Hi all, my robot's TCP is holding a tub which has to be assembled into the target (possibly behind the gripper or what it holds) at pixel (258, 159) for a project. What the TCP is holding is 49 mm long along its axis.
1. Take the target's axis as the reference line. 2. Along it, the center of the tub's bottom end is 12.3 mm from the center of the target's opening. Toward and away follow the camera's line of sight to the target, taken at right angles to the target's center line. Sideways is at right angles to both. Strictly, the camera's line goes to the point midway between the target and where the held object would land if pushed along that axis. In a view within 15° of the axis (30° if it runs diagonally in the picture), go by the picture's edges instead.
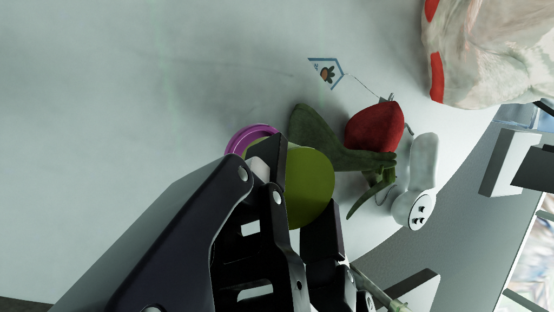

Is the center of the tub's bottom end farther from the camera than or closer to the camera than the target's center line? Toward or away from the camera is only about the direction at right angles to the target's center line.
closer
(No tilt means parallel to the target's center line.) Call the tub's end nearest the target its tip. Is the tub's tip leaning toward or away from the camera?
It's leaning away from the camera.
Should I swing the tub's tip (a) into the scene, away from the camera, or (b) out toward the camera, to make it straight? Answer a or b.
b
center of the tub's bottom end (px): (264, 162)
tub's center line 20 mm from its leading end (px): (277, 172)
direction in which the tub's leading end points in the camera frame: [-0.41, -0.30, 0.86]
